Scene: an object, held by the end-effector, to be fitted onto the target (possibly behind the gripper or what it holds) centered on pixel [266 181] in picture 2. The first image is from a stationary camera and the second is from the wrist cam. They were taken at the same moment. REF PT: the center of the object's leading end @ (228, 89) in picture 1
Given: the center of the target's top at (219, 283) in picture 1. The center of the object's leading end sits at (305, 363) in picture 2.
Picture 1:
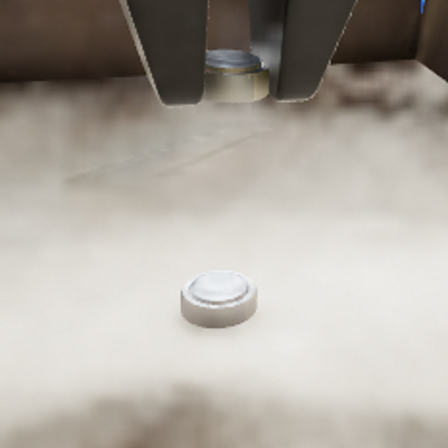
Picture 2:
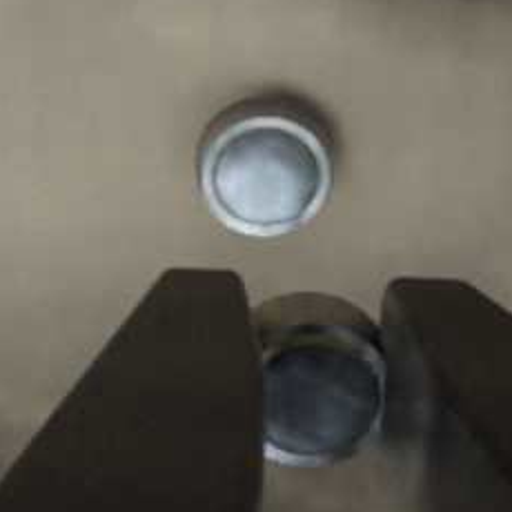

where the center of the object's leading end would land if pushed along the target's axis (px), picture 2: (259, 155)
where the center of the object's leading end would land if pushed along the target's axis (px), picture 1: (227, 290)
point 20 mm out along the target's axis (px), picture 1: (219, 126)
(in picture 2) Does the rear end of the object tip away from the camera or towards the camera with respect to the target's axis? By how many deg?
away, 1°
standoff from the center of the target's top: 25 mm
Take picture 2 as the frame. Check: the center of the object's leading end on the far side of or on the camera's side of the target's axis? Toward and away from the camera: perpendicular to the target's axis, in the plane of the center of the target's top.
camera's side
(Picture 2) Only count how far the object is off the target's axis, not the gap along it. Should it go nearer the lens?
No
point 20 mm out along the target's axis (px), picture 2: (303, 345)
